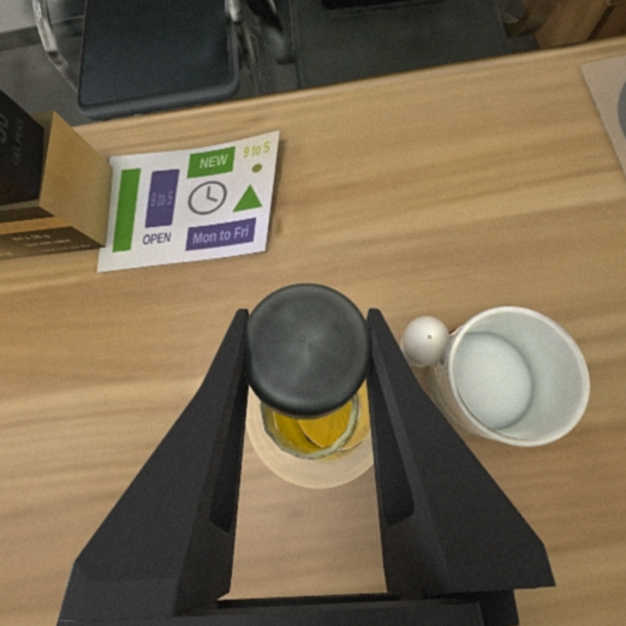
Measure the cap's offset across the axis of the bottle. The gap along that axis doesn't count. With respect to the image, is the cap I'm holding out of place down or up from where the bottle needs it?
up

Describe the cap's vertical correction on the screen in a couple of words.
Move it down

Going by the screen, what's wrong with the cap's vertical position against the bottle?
It's high

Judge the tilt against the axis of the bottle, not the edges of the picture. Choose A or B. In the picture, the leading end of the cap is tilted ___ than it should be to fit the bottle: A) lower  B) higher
A

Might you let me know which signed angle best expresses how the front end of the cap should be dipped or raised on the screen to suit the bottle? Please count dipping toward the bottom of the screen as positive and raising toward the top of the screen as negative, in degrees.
-5.4°

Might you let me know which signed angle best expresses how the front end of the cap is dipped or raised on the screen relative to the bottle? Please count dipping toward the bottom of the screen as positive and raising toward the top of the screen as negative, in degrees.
+5.4°

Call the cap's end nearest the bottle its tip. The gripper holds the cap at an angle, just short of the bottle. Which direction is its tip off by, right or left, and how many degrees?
Left, 7.5 degrees

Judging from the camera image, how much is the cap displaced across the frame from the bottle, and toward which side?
1 mm toward the right

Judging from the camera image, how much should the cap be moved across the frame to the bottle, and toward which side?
1 mm toward the left

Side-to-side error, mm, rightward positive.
1 mm
